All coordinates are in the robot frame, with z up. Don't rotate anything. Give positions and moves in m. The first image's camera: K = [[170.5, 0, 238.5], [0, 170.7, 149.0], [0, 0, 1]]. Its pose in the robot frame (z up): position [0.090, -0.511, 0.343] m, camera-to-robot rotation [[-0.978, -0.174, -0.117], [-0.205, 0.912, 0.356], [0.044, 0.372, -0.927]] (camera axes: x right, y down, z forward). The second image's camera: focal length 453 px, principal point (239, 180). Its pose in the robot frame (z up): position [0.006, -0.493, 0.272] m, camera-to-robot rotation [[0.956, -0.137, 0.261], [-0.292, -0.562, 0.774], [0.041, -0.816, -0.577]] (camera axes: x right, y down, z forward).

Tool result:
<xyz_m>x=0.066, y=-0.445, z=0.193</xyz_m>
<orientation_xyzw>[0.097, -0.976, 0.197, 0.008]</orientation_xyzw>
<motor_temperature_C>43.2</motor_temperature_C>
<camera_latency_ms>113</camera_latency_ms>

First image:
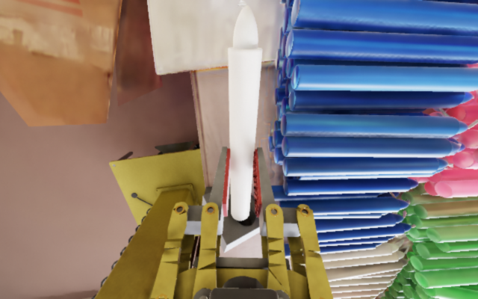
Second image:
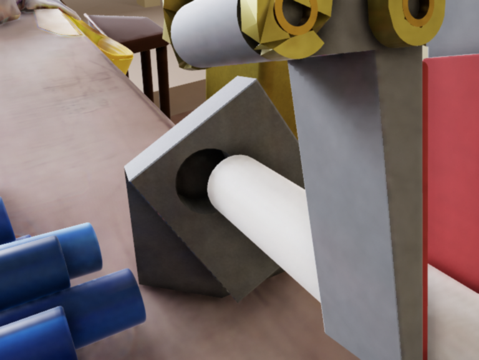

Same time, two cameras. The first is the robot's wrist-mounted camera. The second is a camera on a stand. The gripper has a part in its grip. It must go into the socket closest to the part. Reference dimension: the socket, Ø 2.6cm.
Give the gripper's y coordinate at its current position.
-0.445
